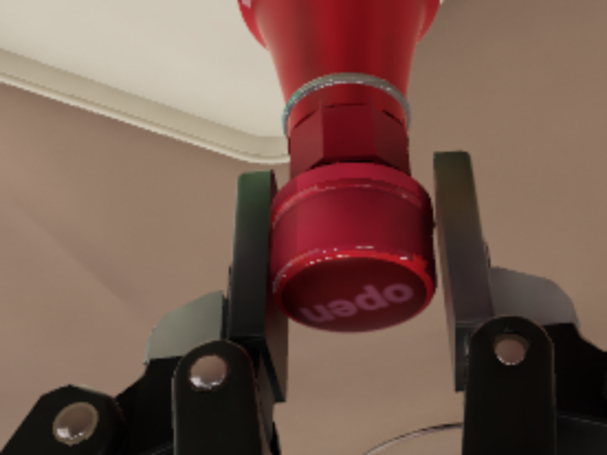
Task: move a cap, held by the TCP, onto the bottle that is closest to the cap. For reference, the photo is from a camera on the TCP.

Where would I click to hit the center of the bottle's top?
[351, 195]
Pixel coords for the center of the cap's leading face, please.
[351, 214]
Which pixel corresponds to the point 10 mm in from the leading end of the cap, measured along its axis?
[353, 261]
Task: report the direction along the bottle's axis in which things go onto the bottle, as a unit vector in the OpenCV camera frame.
[-0.06, -0.80, 0.60]
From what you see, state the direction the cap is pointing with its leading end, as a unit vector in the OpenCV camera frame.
[-0.04, -0.80, 0.59]
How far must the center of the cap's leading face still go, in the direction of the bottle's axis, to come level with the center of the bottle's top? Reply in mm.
7 mm
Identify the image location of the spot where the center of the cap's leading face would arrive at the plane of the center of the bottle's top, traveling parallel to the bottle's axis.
[349, 184]
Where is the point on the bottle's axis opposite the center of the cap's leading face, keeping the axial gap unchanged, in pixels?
[353, 225]
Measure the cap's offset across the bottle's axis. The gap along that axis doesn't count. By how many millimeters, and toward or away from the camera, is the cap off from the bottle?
3 mm toward the camera.
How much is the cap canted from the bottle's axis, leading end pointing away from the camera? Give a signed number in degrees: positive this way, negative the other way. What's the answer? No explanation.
0
